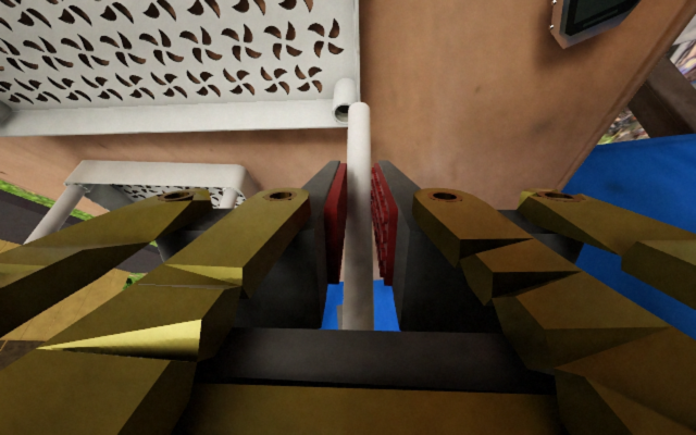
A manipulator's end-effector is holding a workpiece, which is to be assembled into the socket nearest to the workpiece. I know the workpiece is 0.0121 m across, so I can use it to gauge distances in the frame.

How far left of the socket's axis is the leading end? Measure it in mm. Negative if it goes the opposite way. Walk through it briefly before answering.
Leading end at (359, 110), socket at (344, 114)
Gap along the axis ≈ 8.5 mm
Pushed straight in, it lands at (359, 101)
Its miss has a component of 13.8 px right
Scale that way ≈ 1.67 px/mm
Offset = 13.8 / 1.67 = 8.3 mm
Final answer: -8.3

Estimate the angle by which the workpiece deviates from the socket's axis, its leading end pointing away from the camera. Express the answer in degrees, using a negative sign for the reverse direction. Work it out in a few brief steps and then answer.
If it were straight, the workpiece would be seen about 37° from end-on
It's seen about 43° from end-on
Its rear end leans 43 - 37 = 6° away from the camera, so its leading end points toward the camera
Final answer: -6

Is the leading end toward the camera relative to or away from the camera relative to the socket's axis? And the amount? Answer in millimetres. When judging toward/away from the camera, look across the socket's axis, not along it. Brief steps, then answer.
Leading end at (359, 110), socket at (344, 114)
Gap along the axis ≈ 8.5 mm
Pushed straight in, it lands at (359, 101)
Its miss has a component of 14.0 px toward the camera
Scale that way ≈ 1.48 px/mm
Offset = 14.0 / 1.48 = 9.5 mm
Final answer: Toward, 9.5 mm

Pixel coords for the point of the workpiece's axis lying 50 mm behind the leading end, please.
(358, 187)

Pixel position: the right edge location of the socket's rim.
(355, 114)

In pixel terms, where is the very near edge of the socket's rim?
(345, 105)

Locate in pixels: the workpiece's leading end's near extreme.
(359, 101)

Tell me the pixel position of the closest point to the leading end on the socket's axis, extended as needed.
(344, 124)
